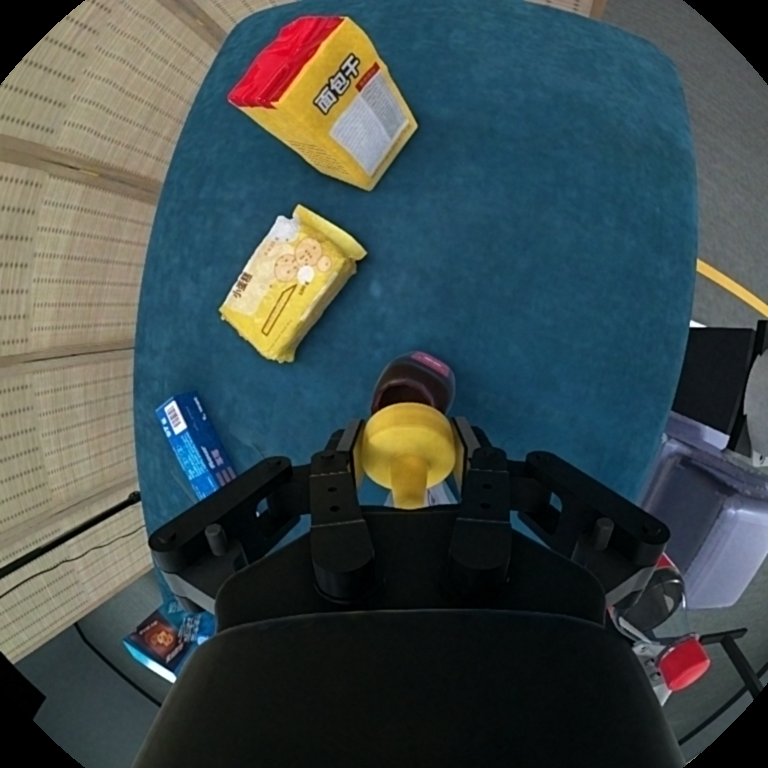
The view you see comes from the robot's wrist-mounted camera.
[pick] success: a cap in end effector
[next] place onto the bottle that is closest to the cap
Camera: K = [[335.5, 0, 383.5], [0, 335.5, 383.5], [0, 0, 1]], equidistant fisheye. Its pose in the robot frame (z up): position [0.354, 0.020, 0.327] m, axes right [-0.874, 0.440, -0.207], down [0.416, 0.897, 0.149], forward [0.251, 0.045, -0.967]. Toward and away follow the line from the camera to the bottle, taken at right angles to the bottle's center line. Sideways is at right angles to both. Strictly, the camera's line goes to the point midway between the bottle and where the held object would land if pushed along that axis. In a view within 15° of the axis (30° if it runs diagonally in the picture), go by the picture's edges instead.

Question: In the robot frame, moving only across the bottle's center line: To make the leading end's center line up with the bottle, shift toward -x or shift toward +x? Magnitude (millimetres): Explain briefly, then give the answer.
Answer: Move to the right ≈ -8.9 mm, along [-0.59, 0.81, 0.00]
Move away from the viewer ≈ 0.4 mm, along [0.81, 0.59, 0.00]
x: -8.9 × -0.59 + 0.4 × 0.81 = 5.6 mm
Final answer: 5.6 mm +x
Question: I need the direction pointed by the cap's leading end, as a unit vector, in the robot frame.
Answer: [-0.05, -0.44, -0.90]
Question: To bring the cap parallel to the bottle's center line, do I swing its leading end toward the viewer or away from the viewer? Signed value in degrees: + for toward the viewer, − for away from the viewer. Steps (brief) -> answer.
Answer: Leading end at (408, 437)
30 mm back along its center line: (409, 488)
If it were straight, that would be at (397, 461)
The difference has a component of 20.9 px away from the viewer
At about 2.32 px/mm, that's 20.9 / 2.32 = 9.0 mm
Its rear end leans asin(9.0 / 30) = 17° that way, so its leading end points toward the viewer
Final answer: -17
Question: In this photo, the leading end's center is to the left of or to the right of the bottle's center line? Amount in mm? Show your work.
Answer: Leading end at (408, 437), bottle at (401, 413)
Gap along the axis ≈ 31.4 mm
Pushed straight on, it lands at (415, 420)
Its miss has a component of 16.1 px to the right
Scale that way ≈ 1.81 px/mm
Offset = 16.1 / 1.81 = 8.9 mm
Final answer: 8.9 mm right
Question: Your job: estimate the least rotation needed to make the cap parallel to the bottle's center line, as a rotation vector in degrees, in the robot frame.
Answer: [26, -3, 0]
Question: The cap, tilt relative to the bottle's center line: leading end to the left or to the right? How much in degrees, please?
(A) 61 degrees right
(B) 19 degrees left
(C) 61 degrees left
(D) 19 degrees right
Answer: B
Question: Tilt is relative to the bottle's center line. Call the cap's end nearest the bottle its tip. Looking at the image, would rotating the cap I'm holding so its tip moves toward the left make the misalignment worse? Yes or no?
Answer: Yes
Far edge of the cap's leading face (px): (387, 464)
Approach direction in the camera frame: [0.21, -0.15, 0.97]
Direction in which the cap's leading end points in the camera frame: [0.04, -0.55, 0.84]
